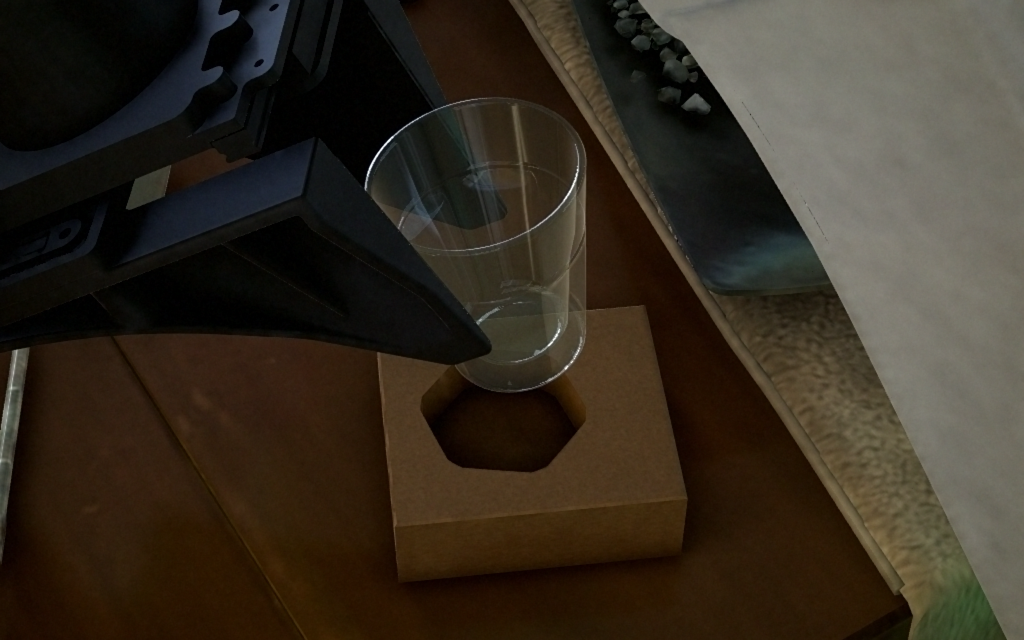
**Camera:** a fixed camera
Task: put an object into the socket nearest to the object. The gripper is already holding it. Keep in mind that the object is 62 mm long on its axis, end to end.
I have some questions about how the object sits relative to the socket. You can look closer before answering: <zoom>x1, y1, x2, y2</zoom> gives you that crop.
<zoom>220, 100, 680, 560</zoom>
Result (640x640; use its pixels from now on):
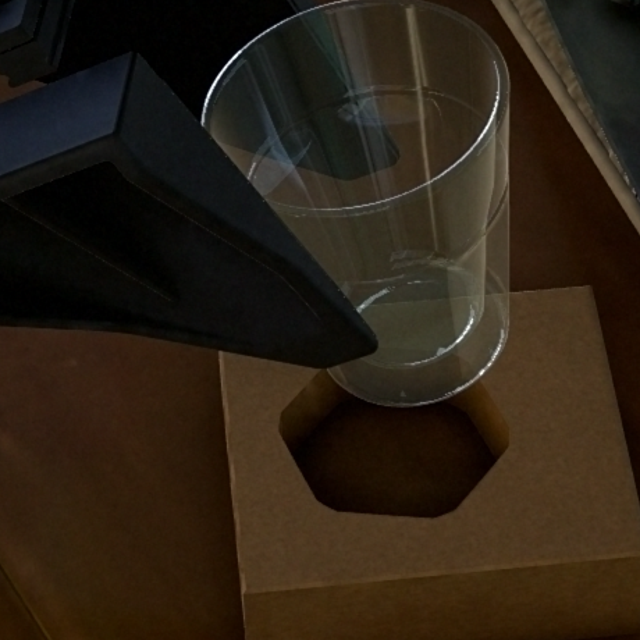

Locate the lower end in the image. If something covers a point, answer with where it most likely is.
(416, 337)

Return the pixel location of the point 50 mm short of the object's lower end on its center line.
(366, 151)

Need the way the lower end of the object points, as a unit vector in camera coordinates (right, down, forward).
[0.18, 0.66, 0.73]

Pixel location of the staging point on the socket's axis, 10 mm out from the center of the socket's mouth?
(394, 398)

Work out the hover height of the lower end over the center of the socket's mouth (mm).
32.8 mm

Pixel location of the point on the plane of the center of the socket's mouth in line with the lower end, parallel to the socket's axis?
(415, 445)

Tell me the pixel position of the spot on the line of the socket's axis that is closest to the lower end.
(394, 322)

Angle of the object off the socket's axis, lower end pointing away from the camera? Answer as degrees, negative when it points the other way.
-1

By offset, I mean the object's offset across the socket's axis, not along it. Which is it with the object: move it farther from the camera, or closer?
Move it farther from the camera, 3.8 mm.

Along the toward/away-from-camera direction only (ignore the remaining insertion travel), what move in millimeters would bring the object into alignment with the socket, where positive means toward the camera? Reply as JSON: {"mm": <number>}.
{"mm": -3.8}

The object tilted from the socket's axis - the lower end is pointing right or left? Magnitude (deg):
Right, 10 degrees

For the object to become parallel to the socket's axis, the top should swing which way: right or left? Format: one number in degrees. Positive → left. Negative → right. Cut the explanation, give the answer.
-10

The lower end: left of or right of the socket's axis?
Right

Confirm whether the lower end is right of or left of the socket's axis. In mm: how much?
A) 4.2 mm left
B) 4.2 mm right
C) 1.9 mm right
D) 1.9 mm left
B
